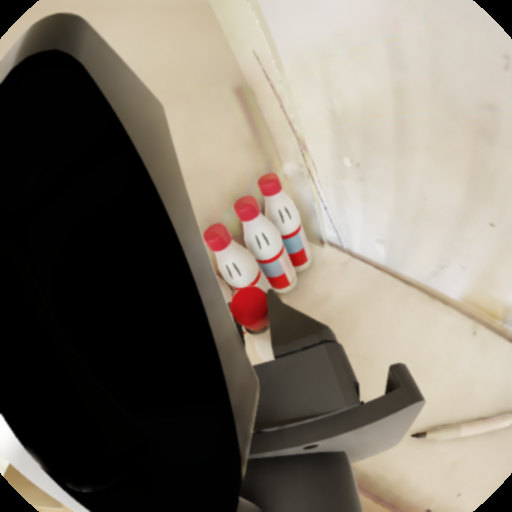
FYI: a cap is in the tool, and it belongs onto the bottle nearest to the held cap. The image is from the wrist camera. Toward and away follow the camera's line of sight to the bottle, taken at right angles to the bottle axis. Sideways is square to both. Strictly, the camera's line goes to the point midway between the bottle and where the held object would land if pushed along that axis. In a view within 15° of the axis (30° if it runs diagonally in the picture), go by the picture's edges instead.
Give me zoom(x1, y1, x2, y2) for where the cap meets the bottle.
zoom(200, 260, 300, 360)
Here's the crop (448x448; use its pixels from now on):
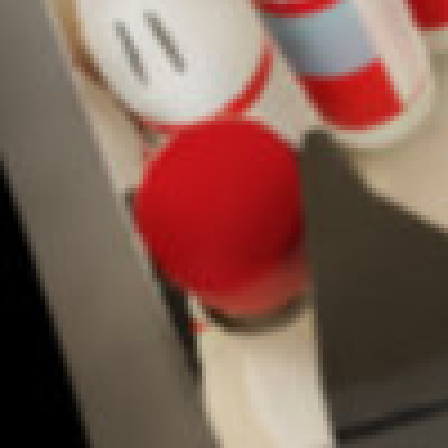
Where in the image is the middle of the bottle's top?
(260, 264)
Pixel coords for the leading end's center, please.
(248, 227)
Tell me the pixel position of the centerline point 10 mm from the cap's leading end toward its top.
(227, 207)
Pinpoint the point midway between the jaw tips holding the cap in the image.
(238, 191)
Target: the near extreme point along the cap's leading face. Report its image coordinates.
(304, 290)
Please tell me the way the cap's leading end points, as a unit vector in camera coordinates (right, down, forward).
[0.28, 0.47, 0.84]
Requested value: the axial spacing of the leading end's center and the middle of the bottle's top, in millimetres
2.8
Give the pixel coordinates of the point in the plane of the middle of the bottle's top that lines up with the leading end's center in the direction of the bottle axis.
(255, 235)
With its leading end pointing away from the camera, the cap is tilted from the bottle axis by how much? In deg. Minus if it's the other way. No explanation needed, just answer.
10.4
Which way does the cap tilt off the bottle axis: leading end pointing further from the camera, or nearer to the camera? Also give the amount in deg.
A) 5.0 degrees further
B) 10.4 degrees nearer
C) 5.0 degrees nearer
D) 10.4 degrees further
D
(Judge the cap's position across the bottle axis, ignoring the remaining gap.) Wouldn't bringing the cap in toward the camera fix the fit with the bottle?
Yes
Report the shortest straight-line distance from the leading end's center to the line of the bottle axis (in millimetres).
4.7
